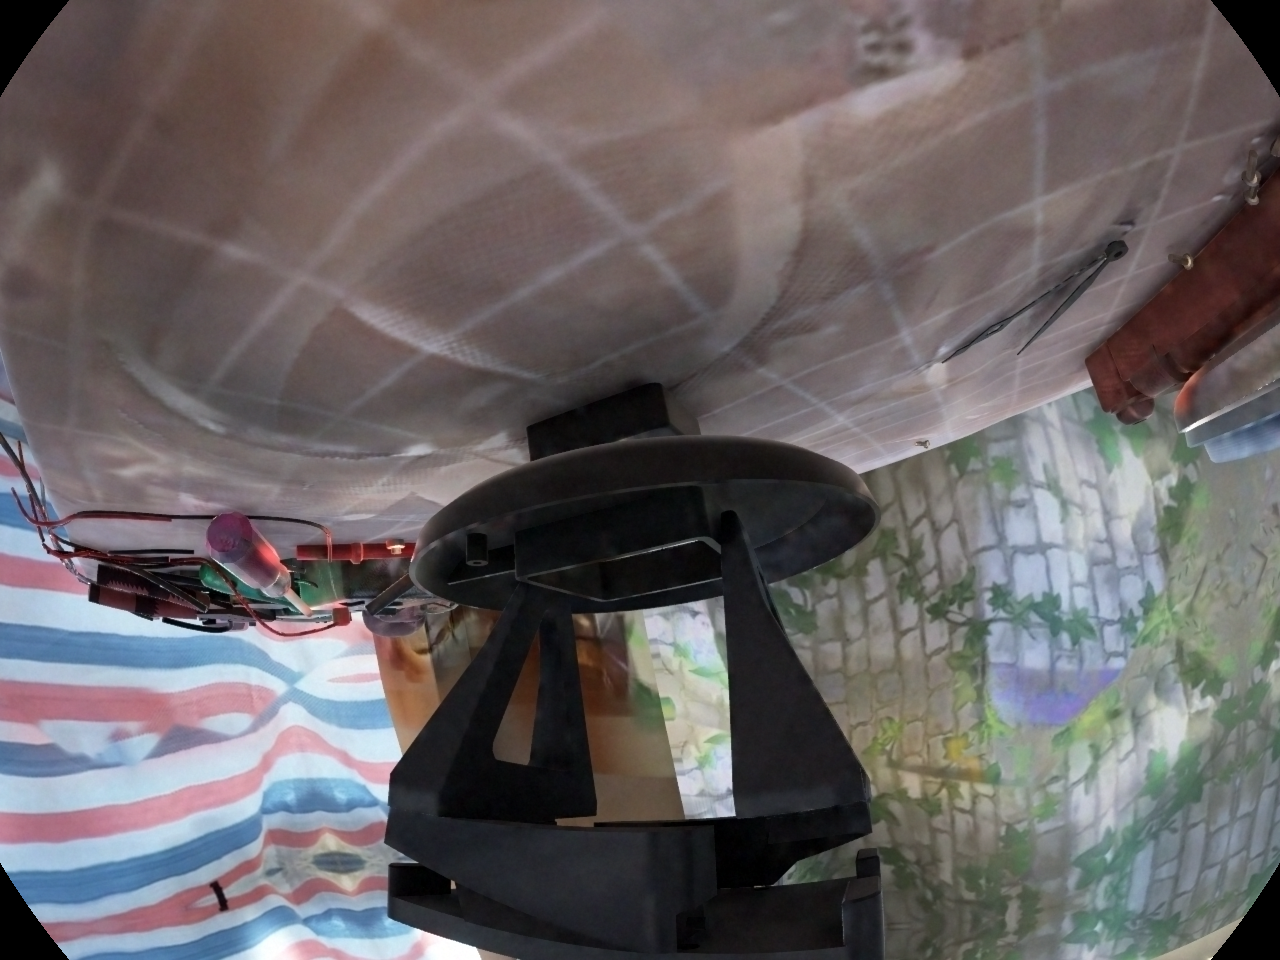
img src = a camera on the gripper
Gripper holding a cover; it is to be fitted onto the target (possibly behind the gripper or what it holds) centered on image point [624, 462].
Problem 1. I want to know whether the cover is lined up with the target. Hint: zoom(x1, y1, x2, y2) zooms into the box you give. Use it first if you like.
zoom(320, 290, 890, 860)
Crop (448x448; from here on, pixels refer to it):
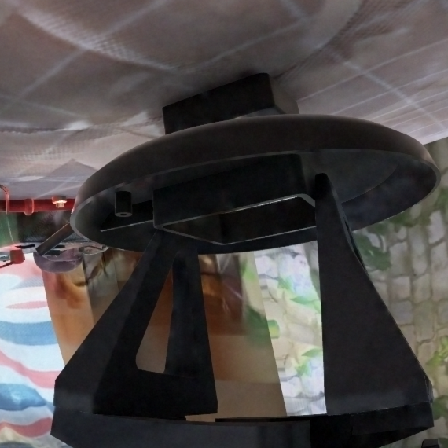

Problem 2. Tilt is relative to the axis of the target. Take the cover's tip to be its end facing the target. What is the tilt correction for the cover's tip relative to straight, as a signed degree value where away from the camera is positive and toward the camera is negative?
-9°

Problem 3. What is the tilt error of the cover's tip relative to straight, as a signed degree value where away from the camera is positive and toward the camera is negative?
+9°

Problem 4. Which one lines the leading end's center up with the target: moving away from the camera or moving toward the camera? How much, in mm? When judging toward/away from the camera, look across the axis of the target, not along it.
Away, 13 mm
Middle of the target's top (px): [239, 135]
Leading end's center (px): [248, 189]
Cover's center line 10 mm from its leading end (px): [251, 215]
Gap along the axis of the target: 24 mm
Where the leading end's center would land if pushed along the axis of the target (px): [236, 126]
